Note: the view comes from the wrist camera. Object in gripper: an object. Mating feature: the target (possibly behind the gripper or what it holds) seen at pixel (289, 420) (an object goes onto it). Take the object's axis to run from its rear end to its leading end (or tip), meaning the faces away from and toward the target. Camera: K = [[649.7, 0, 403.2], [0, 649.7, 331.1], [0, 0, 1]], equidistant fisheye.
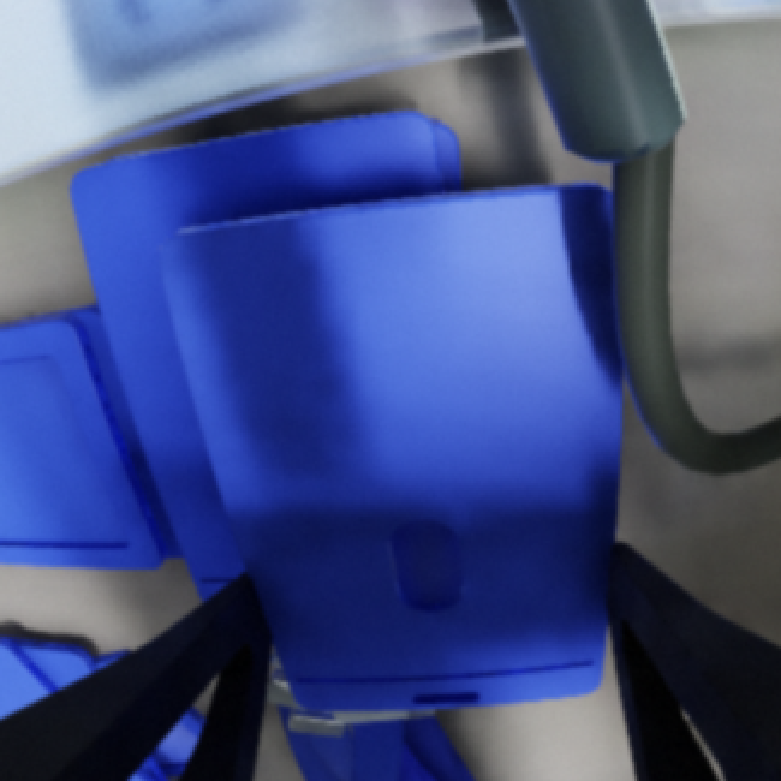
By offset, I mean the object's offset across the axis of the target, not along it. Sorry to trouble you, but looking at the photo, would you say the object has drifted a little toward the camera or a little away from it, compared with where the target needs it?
away

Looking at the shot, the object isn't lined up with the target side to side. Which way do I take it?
Left

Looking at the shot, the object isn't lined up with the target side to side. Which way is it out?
Right
